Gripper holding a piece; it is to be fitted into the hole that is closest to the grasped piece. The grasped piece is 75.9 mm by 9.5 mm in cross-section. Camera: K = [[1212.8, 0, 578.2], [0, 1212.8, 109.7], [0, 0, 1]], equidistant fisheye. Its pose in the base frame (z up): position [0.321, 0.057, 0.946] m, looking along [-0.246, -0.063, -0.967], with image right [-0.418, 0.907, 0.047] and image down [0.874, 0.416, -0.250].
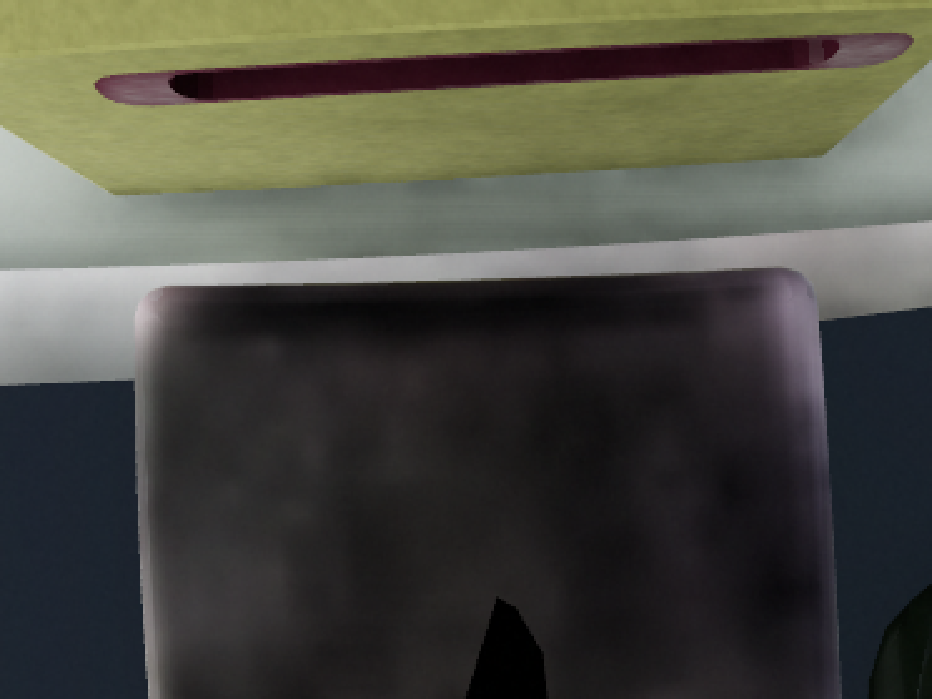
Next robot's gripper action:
Move the piece 4.9 mm right. Then push it straight in.
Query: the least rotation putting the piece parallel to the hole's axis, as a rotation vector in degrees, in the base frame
[0, 0, 1]
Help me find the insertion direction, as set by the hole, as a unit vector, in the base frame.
[-0.88, -0.48, 0.00]
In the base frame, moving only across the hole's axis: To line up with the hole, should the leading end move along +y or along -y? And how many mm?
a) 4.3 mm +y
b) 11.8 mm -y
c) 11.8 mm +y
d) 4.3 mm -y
a
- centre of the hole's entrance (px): (505, 69)
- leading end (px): (473, 279)
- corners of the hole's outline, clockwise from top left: (158, 75), (849, 37), (825, 66), (184, 101)
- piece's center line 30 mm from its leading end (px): (485, 553)
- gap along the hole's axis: 23.8 mm
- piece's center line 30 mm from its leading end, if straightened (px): (490, 553)
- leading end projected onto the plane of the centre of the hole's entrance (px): (462, 71)
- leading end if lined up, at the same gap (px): (517, 277)
